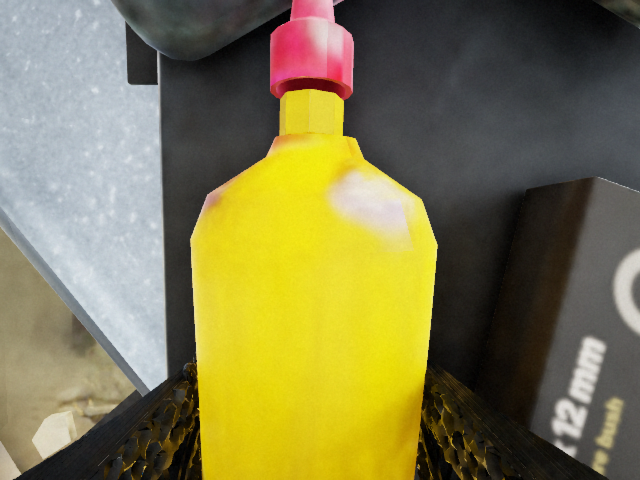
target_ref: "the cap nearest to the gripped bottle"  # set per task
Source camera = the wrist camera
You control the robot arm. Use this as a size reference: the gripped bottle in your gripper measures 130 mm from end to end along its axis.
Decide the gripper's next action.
It's lined up and straight, so slide it straight in.
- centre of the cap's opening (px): (311, 91)
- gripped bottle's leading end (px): (311, 100)
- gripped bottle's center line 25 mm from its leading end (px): (309, 204)
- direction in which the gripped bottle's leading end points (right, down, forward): [0.03, -0.99, -0.13]
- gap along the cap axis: 0.22 cm
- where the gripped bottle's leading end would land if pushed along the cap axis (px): (312, 90)
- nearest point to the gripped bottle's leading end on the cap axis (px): (310, 101)
